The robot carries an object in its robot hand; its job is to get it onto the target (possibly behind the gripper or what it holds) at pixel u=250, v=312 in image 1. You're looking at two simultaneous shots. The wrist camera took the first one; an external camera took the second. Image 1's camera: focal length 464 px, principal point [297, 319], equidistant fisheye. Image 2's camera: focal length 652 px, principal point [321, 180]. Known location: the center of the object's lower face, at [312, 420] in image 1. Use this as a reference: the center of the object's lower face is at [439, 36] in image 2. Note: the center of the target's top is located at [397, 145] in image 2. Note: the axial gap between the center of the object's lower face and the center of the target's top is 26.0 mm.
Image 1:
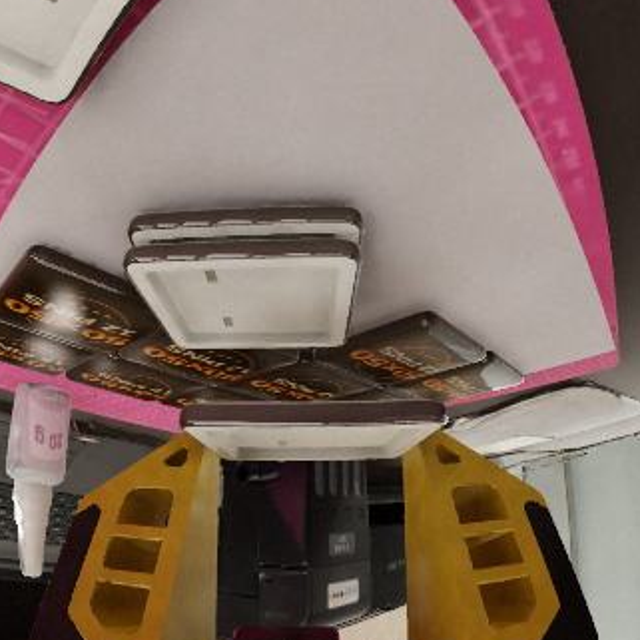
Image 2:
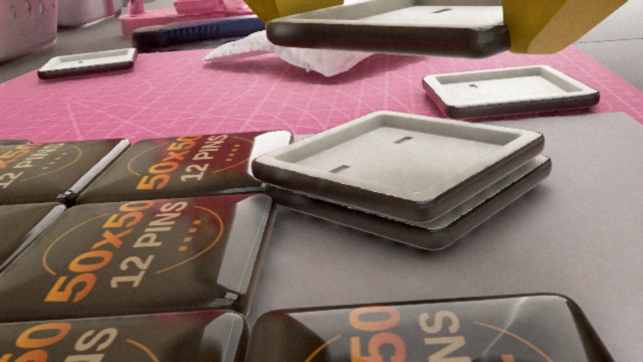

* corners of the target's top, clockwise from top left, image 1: [114, 262], [365, 254], [346, 348], [176, 350]
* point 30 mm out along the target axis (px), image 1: [246, 435]
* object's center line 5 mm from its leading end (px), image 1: [312, 442]
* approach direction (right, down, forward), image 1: [-0.01, -0.91, 0.42]
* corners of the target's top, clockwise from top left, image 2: [241, 160], [379, 107], [552, 131], [425, 206]
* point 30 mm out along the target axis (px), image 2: [390, 12]
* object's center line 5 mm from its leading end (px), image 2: [439, 11]
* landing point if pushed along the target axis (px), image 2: [442, 160]
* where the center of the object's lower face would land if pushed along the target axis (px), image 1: [310, 318]

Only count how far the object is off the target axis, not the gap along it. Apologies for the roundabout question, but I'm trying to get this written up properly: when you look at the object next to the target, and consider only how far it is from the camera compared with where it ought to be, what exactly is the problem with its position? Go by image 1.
It's too far from the camera

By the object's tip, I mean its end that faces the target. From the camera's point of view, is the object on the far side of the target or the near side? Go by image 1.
The far side

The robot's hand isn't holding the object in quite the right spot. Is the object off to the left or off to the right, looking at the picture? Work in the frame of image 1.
It's off to the right.

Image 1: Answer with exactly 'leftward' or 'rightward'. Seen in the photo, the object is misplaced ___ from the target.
rightward

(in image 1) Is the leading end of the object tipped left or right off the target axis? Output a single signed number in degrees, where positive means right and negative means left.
0

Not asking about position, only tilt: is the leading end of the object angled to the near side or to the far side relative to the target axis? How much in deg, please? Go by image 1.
0°

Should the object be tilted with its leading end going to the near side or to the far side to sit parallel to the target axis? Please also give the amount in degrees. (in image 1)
0°

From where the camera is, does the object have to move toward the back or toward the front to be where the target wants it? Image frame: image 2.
back

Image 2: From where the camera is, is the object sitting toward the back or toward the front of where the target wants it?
front
